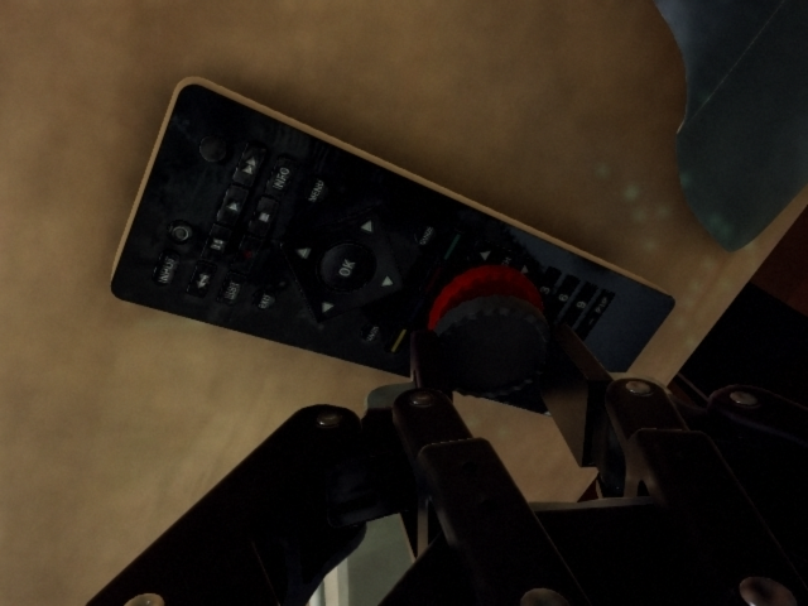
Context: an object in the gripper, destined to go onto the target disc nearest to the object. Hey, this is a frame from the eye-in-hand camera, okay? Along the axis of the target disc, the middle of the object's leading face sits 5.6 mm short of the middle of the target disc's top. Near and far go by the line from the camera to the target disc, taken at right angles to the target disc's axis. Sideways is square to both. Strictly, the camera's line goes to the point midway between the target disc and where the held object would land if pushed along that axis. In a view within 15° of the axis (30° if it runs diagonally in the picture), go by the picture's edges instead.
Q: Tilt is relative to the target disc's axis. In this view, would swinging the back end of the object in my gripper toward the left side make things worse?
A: Yes
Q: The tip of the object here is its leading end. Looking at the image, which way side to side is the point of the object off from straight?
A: Right
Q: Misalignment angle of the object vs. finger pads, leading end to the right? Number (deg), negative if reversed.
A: 0
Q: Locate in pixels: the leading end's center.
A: (488, 340)
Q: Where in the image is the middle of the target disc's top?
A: (490, 325)
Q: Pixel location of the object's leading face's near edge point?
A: (459, 302)
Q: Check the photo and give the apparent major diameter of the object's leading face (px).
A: 122 px
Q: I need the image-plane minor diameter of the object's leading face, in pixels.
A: 87 px
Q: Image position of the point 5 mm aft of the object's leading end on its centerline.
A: (491, 353)
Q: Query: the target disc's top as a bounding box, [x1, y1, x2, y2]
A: [434, 273, 543, 374]
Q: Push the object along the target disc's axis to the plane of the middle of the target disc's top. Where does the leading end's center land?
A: (480, 329)
